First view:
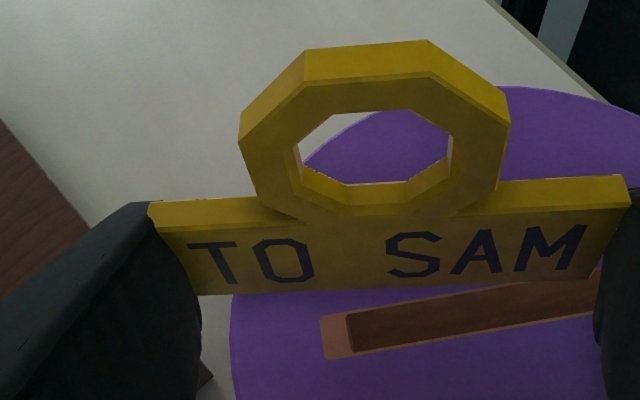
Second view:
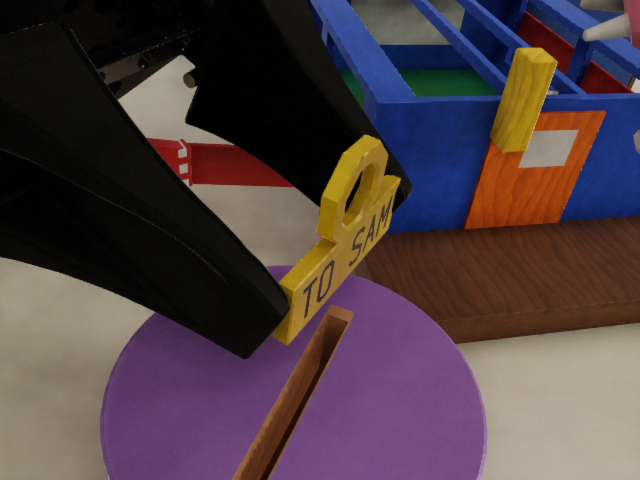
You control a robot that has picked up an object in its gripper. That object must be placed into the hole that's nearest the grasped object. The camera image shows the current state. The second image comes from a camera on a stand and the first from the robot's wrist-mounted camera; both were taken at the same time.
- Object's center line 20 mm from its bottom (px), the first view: (375, 185)
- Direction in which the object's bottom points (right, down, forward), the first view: [0.12, 0.55, 0.83]
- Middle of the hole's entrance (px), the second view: (298, 390)

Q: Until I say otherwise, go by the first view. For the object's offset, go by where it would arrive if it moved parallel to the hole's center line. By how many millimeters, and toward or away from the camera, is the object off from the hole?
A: 9 mm toward the camera.

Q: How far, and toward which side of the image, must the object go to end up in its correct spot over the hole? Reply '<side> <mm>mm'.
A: right 18mm

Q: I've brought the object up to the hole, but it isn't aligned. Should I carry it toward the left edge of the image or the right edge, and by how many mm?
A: The right edge, 18 mm

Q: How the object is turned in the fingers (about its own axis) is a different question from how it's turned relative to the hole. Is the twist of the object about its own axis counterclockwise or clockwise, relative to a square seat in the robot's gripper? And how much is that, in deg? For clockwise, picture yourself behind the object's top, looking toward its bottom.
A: 0°
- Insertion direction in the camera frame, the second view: [-0.09, 0.77, 0.64]
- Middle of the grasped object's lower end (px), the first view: (382, 275)

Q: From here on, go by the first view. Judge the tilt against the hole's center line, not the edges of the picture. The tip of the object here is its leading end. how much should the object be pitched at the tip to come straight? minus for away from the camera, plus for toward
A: -2°

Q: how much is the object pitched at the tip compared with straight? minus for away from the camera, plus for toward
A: +2°
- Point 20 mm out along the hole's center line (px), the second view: (304, 334)

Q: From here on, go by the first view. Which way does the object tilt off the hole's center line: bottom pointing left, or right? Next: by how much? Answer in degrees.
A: 1° right

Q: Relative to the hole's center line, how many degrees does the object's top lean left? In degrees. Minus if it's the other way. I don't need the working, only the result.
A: 1
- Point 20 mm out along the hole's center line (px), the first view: (539, 245)
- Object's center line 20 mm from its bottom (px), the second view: (349, 212)
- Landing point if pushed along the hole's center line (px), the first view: (385, 328)

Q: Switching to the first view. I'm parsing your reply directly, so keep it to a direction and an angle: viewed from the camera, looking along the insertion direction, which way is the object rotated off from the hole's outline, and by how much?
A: clockwise 8°

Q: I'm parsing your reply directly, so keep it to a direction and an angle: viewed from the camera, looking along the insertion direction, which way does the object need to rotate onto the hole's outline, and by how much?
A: counterclockwise 8°
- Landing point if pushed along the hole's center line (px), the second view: (329, 332)
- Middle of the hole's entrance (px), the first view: (514, 304)
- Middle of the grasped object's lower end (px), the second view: (337, 277)
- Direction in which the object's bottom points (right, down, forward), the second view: [-0.12, 0.76, 0.64]
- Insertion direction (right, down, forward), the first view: [0.11, 0.52, 0.85]

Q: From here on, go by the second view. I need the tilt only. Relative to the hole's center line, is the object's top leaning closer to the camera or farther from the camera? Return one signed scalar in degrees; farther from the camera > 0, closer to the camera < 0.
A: -1

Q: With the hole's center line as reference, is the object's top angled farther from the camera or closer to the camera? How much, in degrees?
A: 1° closer

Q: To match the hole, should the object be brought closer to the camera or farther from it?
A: Closer
